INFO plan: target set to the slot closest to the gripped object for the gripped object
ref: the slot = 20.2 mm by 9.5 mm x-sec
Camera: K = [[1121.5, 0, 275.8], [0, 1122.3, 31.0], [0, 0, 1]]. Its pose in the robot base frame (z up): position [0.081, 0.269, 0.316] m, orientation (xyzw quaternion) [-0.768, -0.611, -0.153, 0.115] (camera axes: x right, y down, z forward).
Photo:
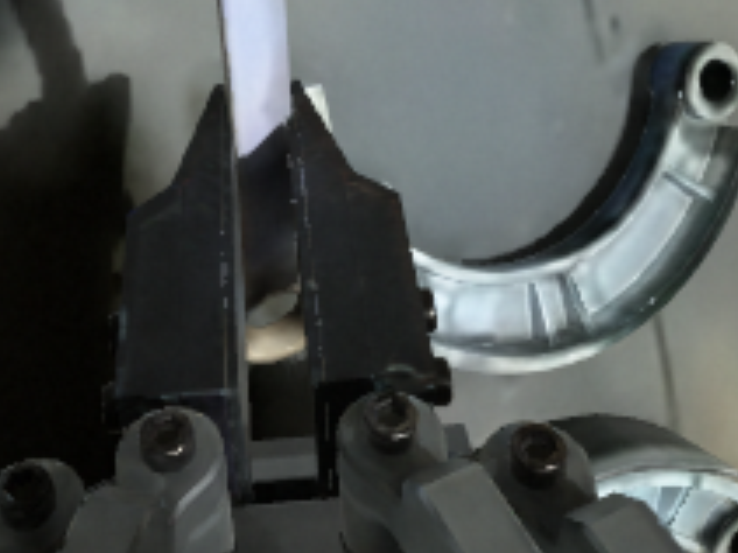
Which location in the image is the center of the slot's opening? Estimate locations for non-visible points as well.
(286, 479)

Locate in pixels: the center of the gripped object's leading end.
(275, 347)

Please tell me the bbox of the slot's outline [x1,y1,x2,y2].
[225, 453, 350, 507]

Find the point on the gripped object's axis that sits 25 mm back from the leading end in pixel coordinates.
(266, 229)

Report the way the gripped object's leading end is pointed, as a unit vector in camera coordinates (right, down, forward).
[0.05, 0.84, 0.54]

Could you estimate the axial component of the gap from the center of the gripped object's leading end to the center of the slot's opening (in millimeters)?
26.2

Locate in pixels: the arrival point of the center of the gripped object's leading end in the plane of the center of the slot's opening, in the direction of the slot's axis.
(285, 472)

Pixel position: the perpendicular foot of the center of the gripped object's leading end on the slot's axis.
(275, 353)

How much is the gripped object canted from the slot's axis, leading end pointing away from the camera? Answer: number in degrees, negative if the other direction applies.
9

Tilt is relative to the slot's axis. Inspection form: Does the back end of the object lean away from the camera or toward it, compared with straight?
The back end leans 9° toward the camera.

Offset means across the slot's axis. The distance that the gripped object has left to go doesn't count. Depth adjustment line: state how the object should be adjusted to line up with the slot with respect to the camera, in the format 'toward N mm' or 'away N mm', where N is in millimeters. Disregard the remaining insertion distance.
toward 1.6 mm

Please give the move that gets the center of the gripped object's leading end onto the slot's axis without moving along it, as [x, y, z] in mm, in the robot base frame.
[0.5, -0.6, 1.4]

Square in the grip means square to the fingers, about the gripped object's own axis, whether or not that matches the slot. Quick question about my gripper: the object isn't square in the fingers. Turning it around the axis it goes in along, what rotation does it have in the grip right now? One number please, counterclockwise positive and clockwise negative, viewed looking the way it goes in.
19°

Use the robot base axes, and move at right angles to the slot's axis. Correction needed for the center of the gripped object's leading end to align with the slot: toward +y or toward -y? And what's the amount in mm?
0.6 mm -y

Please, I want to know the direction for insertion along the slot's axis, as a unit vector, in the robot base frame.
[0.94, 0.00, -0.34]

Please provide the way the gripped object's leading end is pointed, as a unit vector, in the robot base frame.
[0.88, 0.05, -0.48]

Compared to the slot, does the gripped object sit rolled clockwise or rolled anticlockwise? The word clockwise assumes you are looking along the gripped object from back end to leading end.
Anticlockwise

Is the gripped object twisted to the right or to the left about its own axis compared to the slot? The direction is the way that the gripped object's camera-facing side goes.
Right
